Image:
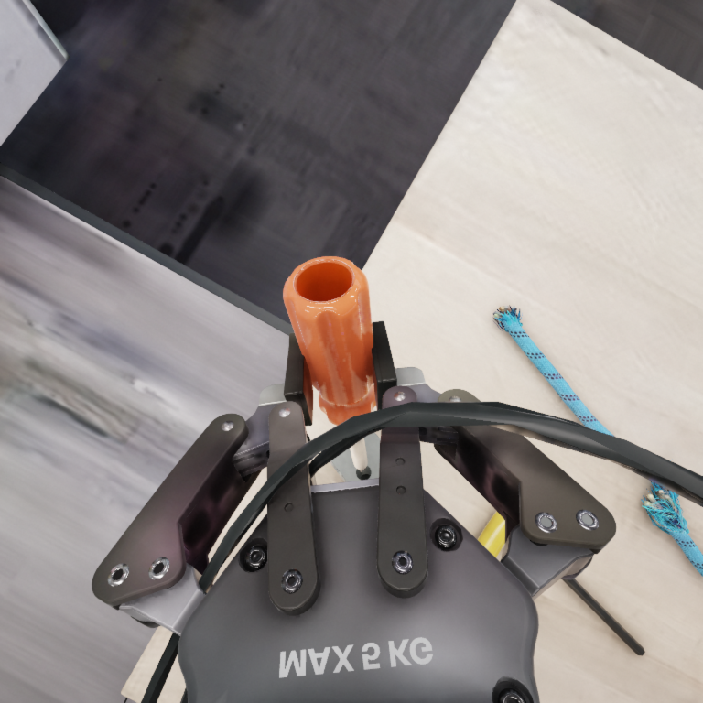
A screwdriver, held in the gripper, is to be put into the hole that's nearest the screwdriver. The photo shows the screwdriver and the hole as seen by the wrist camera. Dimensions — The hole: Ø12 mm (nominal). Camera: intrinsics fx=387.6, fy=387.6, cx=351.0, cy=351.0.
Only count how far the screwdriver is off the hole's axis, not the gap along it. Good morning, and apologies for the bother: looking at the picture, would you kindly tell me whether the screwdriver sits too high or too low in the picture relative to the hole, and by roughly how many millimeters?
Too low, by 4 mm
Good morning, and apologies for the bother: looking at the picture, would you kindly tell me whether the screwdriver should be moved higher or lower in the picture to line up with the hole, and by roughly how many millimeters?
Higher, by 4 mm
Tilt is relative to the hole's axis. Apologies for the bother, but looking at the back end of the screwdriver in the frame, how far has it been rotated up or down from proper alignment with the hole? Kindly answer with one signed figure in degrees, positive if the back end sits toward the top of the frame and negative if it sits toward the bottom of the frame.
+5°
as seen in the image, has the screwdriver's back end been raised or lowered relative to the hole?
it's been raised.
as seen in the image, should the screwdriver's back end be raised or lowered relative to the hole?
it should be lowered.
